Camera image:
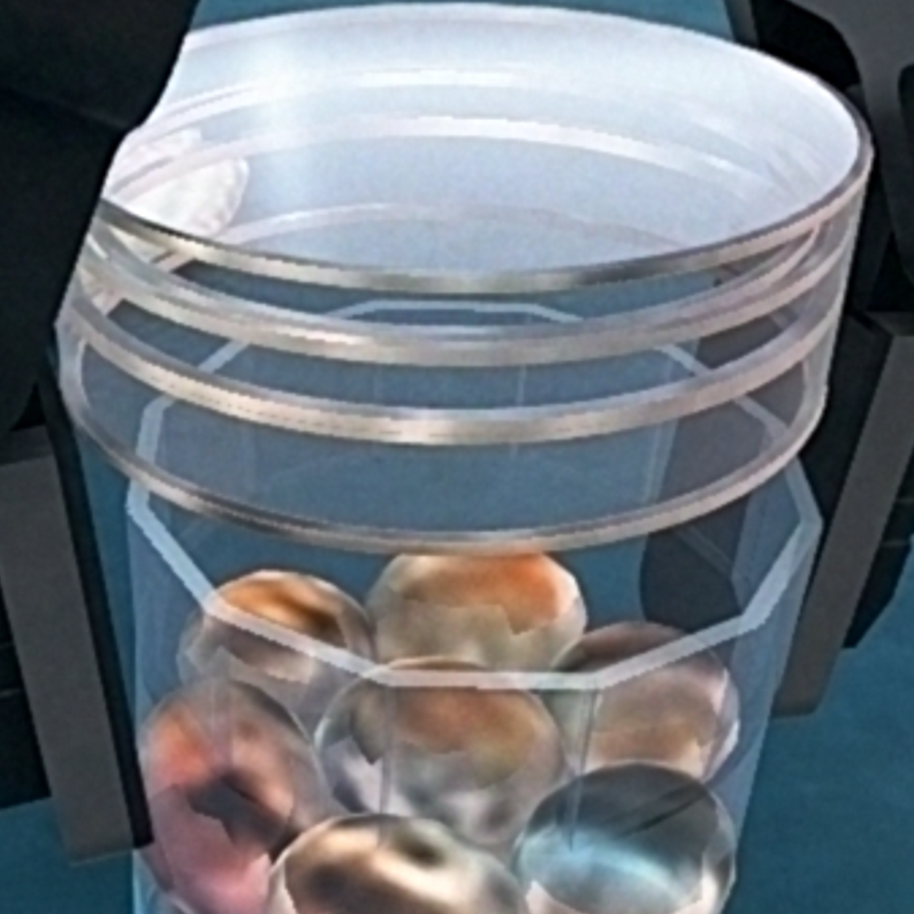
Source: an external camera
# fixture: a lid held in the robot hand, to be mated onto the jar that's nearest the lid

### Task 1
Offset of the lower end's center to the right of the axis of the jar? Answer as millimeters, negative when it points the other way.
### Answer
-2.9
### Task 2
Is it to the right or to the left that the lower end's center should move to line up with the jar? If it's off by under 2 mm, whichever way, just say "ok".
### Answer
Right
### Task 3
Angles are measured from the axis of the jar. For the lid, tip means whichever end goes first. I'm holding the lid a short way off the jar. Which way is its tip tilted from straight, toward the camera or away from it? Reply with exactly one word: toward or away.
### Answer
toward
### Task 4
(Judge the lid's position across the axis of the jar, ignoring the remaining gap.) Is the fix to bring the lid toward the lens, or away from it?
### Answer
Toward the lens, 8.1 mm.
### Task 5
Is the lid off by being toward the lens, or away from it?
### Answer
Away from the lens, 8.1 mm.
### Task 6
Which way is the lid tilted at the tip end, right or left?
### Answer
Right
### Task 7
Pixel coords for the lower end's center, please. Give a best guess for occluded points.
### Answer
(439,355)
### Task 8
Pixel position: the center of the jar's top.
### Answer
(471,463)
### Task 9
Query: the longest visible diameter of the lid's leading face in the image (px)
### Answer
762 px
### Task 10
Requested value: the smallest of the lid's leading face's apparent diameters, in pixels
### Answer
344 px
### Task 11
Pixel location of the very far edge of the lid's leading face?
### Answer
(454,215)
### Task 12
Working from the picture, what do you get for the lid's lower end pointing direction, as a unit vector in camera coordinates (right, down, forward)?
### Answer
[0.00, 0.81, 0.59]
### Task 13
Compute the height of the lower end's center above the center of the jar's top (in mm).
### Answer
3.9 mm
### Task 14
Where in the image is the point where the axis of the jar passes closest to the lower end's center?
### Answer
(475,417)
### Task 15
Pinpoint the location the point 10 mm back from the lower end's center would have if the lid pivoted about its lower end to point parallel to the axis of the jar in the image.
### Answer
(448,229)
